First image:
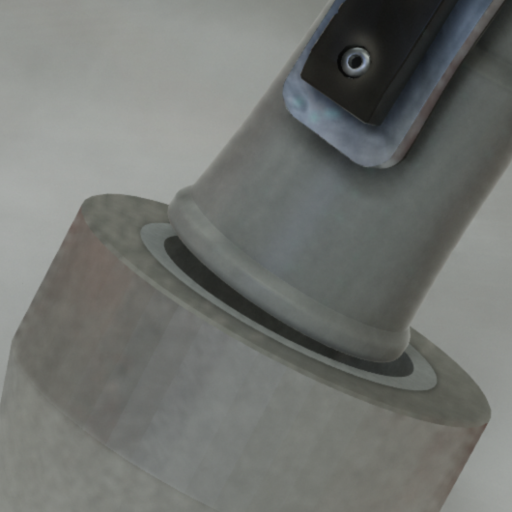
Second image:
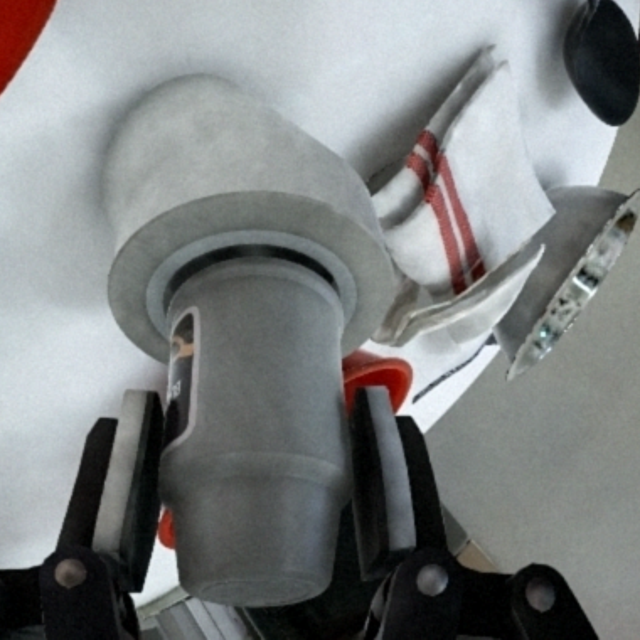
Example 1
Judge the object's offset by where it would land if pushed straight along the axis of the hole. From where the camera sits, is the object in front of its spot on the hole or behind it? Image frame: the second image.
behind
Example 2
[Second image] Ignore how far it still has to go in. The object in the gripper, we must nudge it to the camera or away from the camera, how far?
To the camera, 3 mm.
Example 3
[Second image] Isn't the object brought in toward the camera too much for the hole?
No
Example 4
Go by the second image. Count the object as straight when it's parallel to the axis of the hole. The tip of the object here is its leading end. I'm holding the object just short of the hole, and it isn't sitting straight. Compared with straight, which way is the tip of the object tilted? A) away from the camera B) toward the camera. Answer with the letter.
A
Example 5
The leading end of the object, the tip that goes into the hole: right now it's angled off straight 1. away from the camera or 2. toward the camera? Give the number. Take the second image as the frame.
1
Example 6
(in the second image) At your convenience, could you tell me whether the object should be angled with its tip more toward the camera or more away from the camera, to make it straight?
Toward
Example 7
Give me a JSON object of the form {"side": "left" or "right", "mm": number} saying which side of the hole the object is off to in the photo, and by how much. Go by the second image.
{"side": "right", "mm": 1}
